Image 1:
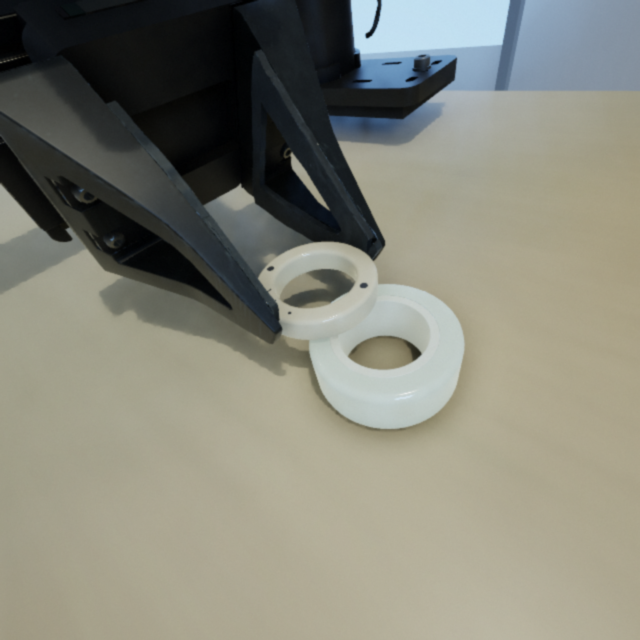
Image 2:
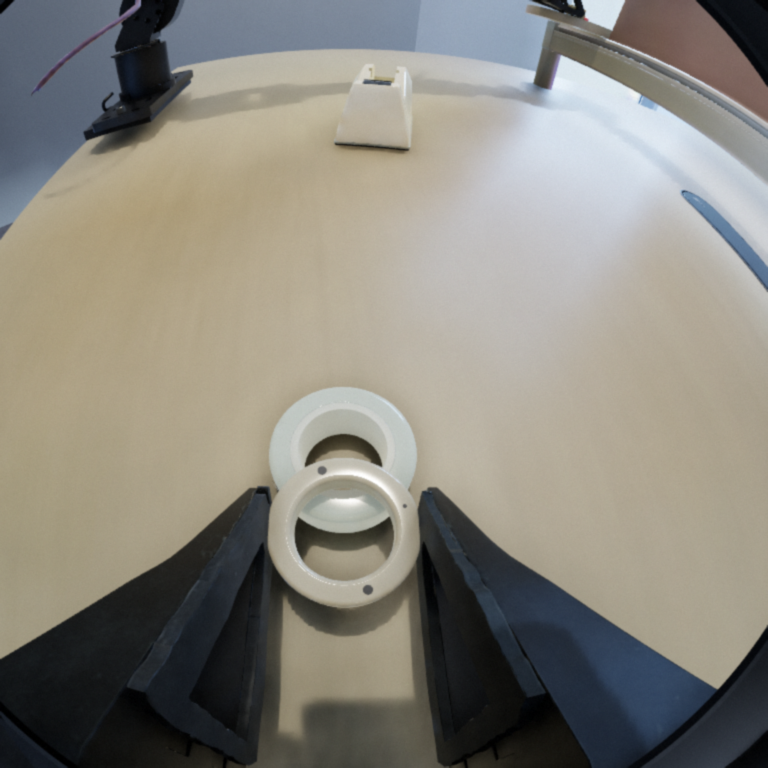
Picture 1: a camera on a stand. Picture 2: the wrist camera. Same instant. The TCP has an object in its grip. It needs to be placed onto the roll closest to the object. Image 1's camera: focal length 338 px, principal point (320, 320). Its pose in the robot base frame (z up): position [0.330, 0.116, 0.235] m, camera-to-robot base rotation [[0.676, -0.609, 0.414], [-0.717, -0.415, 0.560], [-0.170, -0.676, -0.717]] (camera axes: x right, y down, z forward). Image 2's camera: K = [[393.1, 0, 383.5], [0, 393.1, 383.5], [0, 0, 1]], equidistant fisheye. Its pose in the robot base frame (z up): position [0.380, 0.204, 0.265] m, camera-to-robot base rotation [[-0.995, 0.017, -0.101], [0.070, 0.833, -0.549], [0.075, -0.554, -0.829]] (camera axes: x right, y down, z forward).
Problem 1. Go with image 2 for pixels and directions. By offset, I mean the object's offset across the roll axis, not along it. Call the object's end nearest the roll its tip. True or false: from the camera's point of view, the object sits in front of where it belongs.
True
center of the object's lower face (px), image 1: (318, 295)
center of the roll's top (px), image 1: (382, 332)
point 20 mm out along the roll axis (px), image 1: (380, 278)
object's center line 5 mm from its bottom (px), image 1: (316, 284)
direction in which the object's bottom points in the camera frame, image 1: [0.16, 0.67, 0.72]
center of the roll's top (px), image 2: (342, 447)
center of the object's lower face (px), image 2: (344, 535)
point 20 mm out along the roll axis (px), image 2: (341, 414)
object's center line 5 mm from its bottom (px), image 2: (343, 531)
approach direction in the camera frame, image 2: [-0.08, 0.55, 0.83]
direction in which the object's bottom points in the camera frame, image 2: [-0.07, 0.56, 0.82]
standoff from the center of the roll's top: 0.7 mm
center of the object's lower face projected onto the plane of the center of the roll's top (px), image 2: (344, 535)
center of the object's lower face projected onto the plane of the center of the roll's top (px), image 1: (319, 297)
